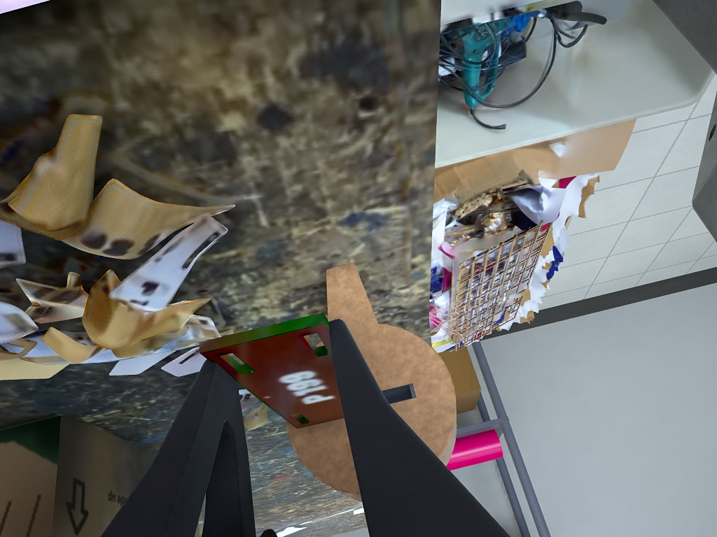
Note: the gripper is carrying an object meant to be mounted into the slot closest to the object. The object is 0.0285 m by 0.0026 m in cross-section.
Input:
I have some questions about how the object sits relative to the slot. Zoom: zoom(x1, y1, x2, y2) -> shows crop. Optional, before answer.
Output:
zoom(220, 280, 450, 510)
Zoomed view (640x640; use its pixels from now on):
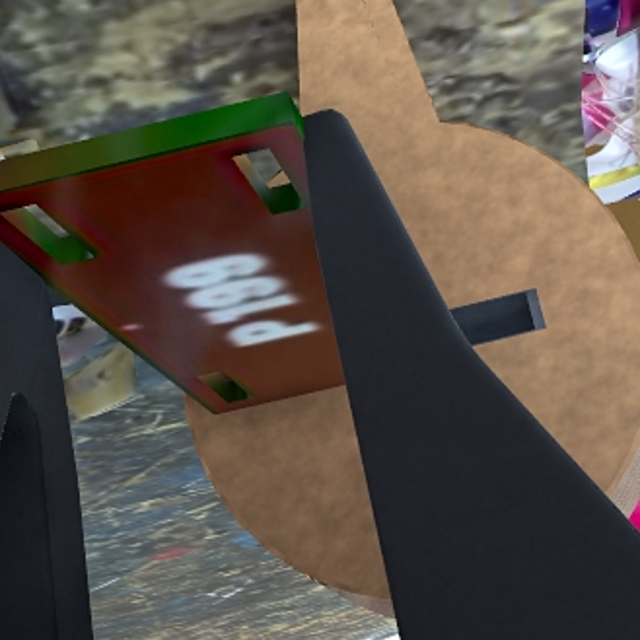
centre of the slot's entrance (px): (412, 339)
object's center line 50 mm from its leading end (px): (216, 261)
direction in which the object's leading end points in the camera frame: [0.17, 0.47, 0.86]
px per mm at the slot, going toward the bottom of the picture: 7.9
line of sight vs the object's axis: 17.5°
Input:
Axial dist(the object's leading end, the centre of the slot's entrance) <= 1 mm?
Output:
yes
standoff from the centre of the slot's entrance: 0.1 mm
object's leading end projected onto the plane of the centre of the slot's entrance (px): (321, 380)
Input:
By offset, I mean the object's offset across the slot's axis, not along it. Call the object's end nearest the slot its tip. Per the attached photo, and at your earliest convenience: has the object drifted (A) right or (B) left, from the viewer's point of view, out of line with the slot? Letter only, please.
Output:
B
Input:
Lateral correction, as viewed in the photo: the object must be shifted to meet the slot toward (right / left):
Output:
Right
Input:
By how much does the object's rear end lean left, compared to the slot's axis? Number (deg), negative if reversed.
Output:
-0.1
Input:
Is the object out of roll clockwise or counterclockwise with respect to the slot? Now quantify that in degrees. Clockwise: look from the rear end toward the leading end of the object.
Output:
clockwise, 0.9°
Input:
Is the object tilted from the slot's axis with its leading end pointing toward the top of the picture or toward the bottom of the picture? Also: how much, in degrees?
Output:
up, 0.7°
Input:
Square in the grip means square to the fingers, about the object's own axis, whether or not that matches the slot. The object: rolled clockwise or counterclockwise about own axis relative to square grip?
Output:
clockwise
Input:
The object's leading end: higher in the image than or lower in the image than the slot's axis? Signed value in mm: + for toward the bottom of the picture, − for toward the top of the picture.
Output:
4.6
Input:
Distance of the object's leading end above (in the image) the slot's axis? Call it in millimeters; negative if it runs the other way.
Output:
-4.6
